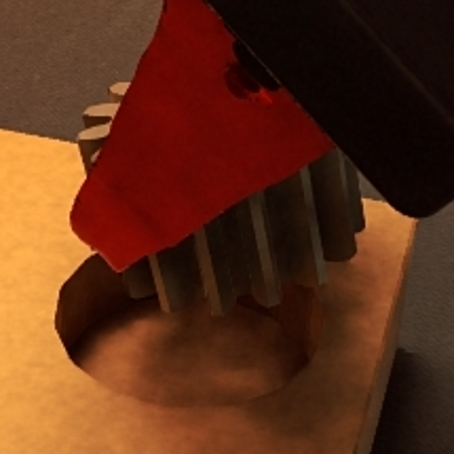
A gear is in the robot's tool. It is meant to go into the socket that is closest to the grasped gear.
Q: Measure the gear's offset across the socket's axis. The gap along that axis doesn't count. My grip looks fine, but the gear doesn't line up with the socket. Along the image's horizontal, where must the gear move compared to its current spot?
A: To the left of it.
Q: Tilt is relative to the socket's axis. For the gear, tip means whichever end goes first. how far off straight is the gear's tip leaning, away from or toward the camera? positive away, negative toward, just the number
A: -7°
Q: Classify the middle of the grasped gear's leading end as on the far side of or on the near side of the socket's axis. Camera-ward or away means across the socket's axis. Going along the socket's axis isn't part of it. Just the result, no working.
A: Far side
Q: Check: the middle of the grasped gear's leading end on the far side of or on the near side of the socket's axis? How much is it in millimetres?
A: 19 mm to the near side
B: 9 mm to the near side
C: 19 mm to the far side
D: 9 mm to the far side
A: D
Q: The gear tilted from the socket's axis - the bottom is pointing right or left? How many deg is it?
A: Right, 13 degrees
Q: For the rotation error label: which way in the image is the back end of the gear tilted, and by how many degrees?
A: Left, 13°
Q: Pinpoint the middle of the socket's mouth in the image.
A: (190, 313)
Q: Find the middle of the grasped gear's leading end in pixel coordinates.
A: (238, 243)
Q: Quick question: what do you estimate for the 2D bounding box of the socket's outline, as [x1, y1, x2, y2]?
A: [55, 231, 324, 407]
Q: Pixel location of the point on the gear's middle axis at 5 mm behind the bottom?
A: (232, 217)
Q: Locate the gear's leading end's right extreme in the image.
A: (365, 225)
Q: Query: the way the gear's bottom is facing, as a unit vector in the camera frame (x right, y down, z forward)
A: [0.16, 0.78, 0.60]
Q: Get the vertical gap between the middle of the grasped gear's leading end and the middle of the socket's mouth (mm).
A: 8 mm
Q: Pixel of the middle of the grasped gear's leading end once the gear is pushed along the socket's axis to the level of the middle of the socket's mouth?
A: (236, 280)
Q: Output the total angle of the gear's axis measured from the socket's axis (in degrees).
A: 15 degrees
